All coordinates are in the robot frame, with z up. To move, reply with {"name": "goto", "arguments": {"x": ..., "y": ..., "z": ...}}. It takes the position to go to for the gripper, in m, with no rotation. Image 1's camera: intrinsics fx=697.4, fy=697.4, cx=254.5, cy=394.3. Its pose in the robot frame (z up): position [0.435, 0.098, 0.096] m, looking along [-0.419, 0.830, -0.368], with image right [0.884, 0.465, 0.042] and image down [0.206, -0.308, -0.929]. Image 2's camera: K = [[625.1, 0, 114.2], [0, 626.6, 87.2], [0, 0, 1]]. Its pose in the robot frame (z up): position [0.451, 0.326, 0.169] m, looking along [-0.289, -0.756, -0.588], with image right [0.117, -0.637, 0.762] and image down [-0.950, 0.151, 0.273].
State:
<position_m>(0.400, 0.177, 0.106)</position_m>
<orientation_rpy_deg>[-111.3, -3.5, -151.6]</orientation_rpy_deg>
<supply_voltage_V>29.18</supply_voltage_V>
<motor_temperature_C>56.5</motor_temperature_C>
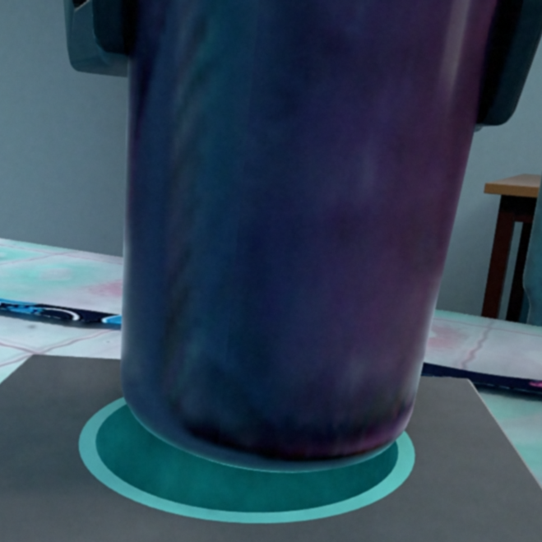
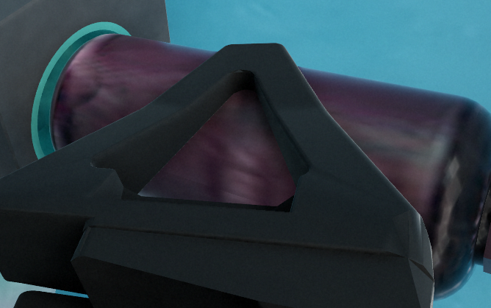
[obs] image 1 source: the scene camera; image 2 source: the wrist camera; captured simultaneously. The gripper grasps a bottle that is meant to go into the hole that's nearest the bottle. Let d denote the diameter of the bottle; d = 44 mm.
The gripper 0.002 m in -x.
{"name": "goto", "arguments": {"x": 0.398, "y": 0.177, "z": 0.106}}

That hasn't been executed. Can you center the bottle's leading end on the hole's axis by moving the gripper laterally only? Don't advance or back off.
{"name": "goto", "arguments": {"x": 0.399, "y": 0.174, "z": 0.106}}
